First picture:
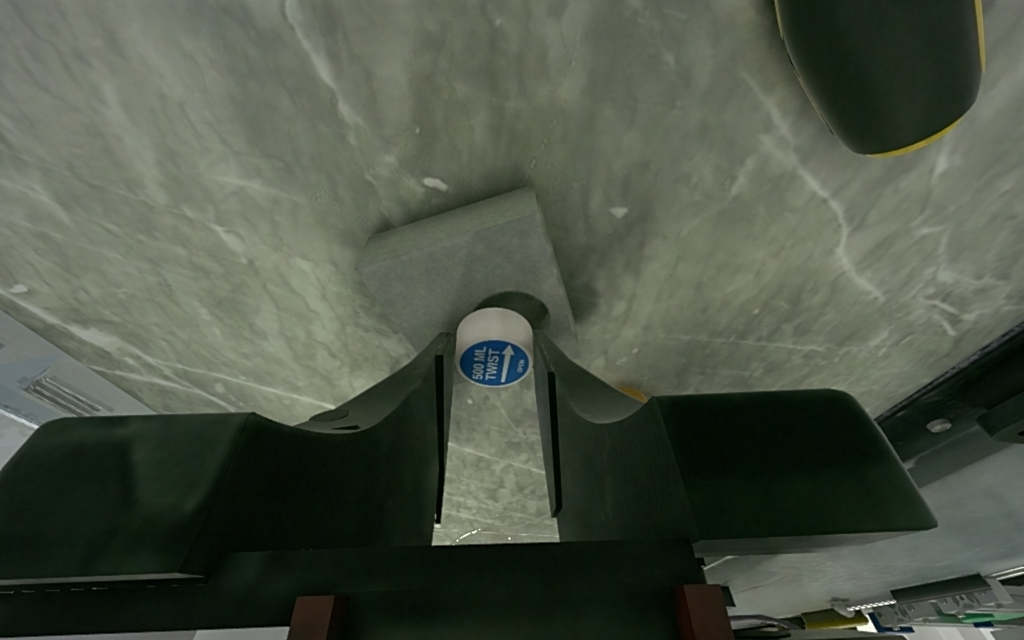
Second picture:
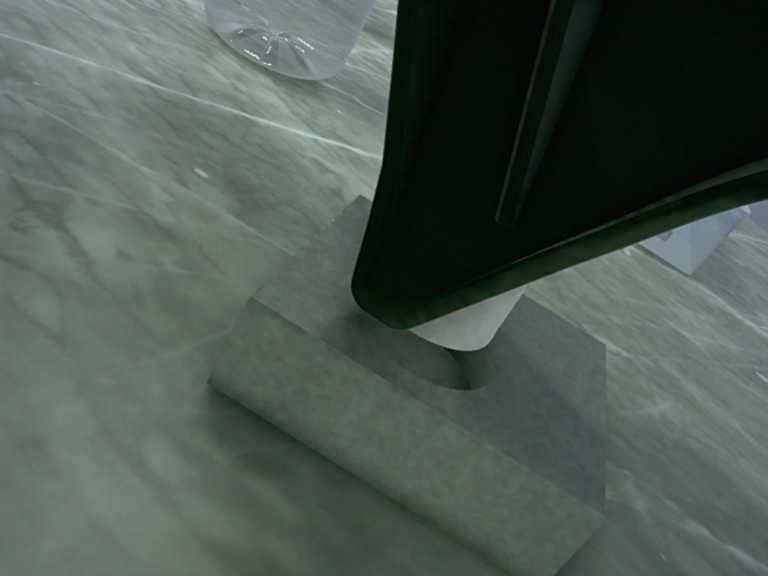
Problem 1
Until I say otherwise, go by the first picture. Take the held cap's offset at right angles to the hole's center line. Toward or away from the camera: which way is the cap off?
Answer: Away from the camera

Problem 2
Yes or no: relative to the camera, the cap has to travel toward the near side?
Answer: Yes

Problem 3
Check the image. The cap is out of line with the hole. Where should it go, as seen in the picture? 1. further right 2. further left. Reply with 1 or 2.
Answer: 1

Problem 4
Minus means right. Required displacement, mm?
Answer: -6.4 mm

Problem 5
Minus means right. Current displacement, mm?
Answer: 6.4 mm
